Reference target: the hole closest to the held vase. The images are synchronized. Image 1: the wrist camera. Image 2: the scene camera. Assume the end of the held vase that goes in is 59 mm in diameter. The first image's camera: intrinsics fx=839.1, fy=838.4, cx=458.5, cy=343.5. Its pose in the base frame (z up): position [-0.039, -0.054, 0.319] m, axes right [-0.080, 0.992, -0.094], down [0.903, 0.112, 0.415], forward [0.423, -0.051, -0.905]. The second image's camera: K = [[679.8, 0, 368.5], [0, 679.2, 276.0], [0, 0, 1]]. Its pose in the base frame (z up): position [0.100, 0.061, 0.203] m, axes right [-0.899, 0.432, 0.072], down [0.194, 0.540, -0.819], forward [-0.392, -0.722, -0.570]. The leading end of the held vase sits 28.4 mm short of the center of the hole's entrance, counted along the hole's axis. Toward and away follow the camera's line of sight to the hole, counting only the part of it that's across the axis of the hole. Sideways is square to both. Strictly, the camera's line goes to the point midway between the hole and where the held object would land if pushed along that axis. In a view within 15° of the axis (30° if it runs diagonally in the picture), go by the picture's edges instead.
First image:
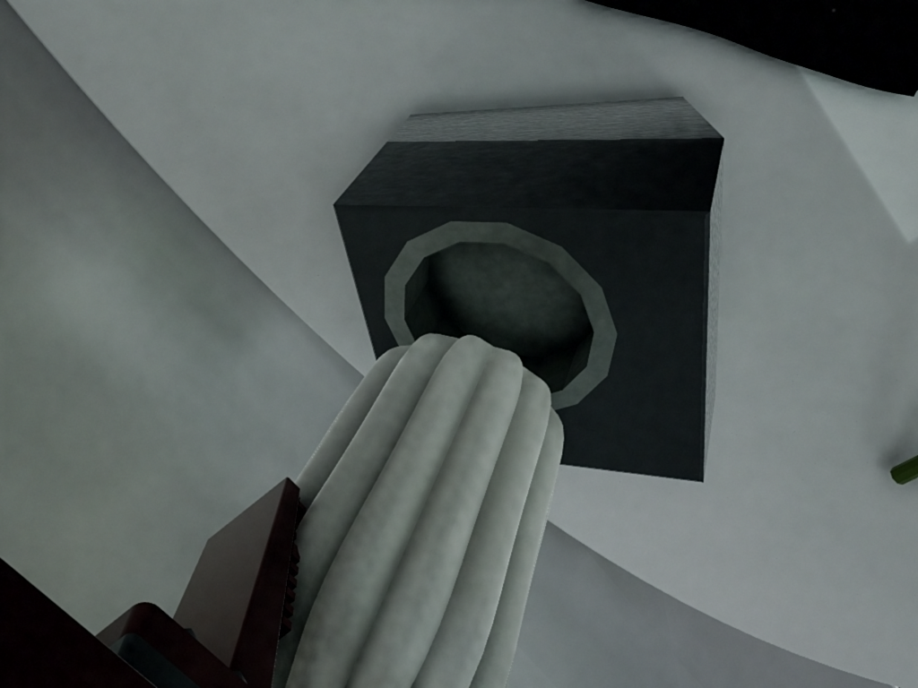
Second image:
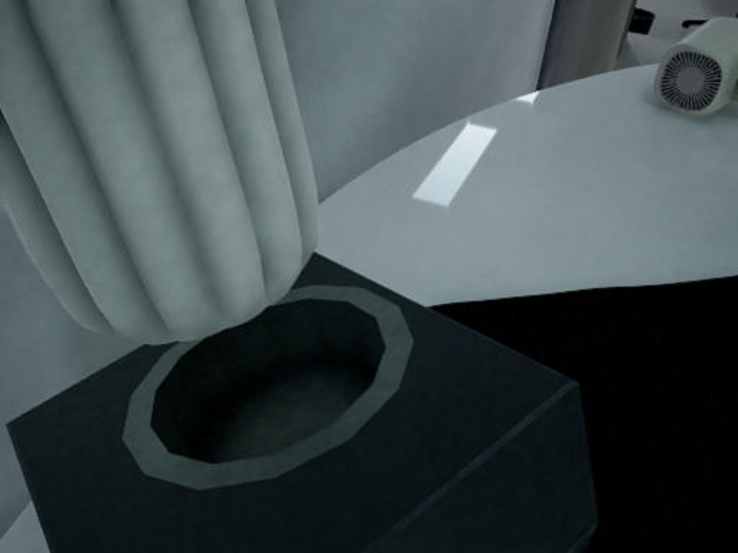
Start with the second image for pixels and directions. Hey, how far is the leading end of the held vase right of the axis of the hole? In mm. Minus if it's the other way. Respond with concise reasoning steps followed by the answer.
Leading end at (204, 284), hole at (267, 369)
Gap along the axis ≈ 28.4 mm
Pushed straight in, it lands at (249, 381)
Its miss has a component of 21.1 px left
Scale that way ≈ 4.23 px/mm
Offset = 21.1 / 4.23 = 5.0 mm
Final answer: -5.0
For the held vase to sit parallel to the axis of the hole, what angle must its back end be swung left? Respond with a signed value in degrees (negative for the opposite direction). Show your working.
Leading end at (204, 284)
50 mm back along its center line: (121, 53)
If it were straight, that would be at (99, 59)
The difference has a component of 22.5 px right
At about 5.62 px/mm, that's 22.5 / 5.62 = 4.0 mm
Its back end leans asin(4.0 / 50) = 5° that way, so its leading end points left
Final answer: 5
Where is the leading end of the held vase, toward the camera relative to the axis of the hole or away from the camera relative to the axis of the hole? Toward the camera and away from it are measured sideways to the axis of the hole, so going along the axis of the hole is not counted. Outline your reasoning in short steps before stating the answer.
The second image: leading end at (204, 284), hole at (267, 369)
The first image: leading end at (469, 401), hole at (495, 325)
Let g be the gap along the axis, d the offset away from the second image's camera, and s the offset to the right in the second image
s ≈ -5.0 mm
In the second image it looks 22.8 mm out along the axis: 0.83 g + 0.56 d + 0.01 s = 22.8
In the first image it looks 2.5 mm across the axis (right is positive): -0.97 d - 0.24 s = 2.5
Solving: g = 28.4 mm, d = -1.3 mm
Final answer: toward
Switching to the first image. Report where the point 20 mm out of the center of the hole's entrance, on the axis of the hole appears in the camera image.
(475, 367)
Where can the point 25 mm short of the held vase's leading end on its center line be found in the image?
(443, 460)
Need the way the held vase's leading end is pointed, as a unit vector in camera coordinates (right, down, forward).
[0.28, -0.56, 0.78]
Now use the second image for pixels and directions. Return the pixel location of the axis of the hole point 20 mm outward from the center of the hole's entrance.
(237, 302)
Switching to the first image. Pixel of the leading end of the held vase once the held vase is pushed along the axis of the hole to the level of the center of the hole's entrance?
(498, 339)
